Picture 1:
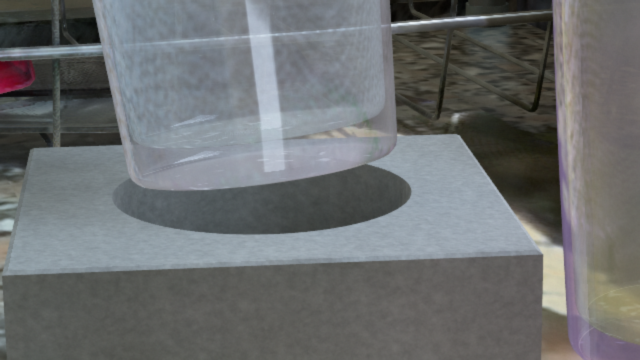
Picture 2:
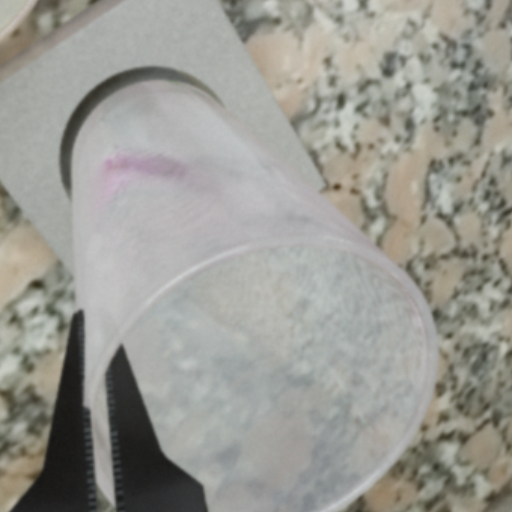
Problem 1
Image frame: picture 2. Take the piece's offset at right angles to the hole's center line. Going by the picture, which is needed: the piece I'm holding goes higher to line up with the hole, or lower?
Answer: lower
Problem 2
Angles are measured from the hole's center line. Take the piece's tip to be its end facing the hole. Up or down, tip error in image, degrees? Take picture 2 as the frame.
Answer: Up 9°
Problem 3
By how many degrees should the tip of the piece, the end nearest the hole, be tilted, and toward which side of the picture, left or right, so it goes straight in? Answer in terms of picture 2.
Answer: 3° to the left
